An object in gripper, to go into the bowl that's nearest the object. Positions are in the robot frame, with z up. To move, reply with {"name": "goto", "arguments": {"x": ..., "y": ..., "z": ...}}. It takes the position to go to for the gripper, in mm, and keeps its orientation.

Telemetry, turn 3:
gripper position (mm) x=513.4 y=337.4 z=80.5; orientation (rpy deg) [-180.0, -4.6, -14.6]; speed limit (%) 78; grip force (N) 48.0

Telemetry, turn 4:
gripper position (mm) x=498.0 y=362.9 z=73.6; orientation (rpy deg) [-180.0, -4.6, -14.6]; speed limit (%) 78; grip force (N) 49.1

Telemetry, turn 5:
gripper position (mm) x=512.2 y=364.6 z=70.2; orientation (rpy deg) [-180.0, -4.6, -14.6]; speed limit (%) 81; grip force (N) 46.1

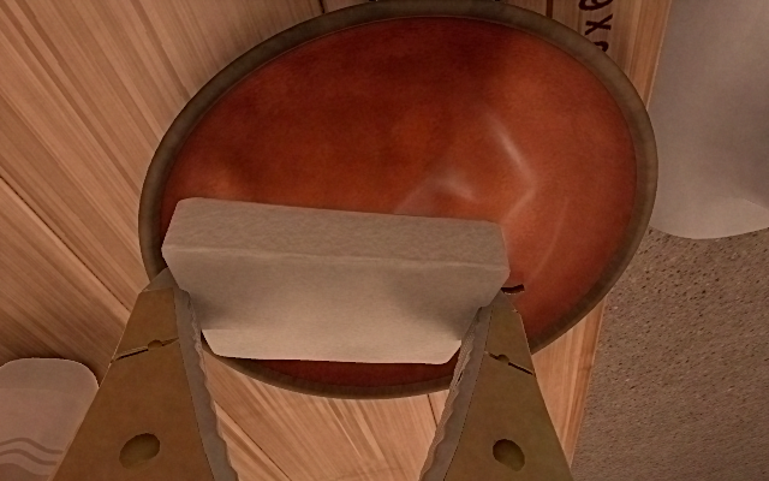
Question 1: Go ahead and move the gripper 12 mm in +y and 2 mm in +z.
{"name": "goto", "arguments": {"x": 512.2, "y": 376.6, "z": 72.2}}

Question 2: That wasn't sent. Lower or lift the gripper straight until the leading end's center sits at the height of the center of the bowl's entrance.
{"name": "goto", "arguments": {"x": 512.2, "y": 364.6, "z": 54.7}}

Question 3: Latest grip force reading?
46.1 N
